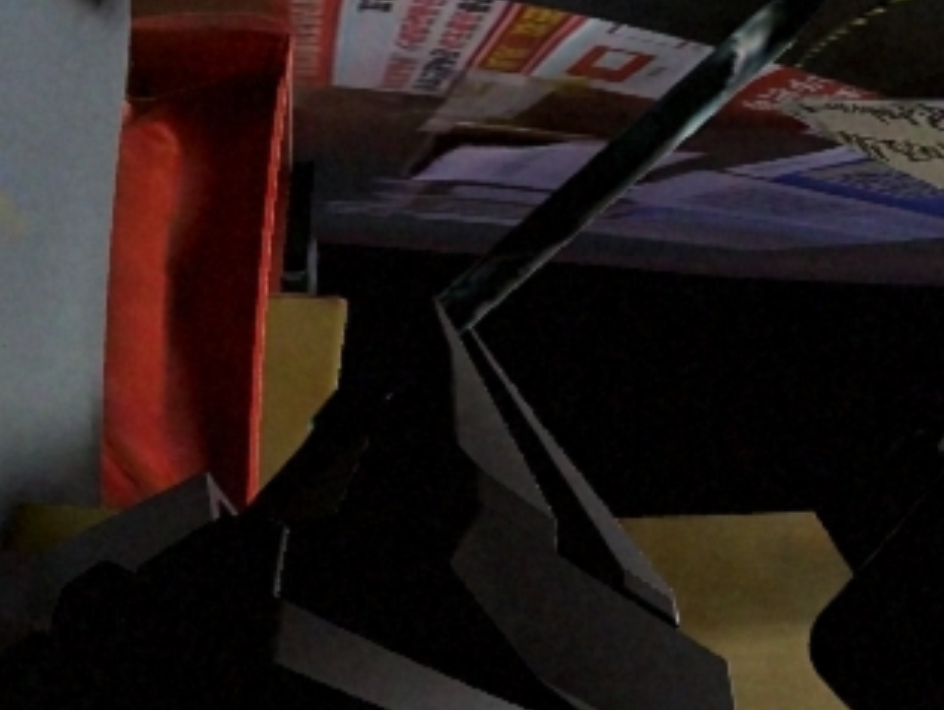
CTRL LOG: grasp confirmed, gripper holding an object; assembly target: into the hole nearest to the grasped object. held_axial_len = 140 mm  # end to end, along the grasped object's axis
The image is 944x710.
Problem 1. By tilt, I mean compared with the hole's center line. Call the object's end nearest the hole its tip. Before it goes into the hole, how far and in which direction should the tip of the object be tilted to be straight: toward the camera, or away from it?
24.1° toward the camera
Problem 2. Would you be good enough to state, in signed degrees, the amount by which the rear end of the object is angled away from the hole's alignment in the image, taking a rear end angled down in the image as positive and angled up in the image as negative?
-12.3°
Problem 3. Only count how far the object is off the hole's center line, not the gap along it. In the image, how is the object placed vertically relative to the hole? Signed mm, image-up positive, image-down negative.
+9 mm
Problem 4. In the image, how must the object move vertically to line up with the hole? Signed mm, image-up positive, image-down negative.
-9 mm
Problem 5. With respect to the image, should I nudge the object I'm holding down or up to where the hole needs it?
down
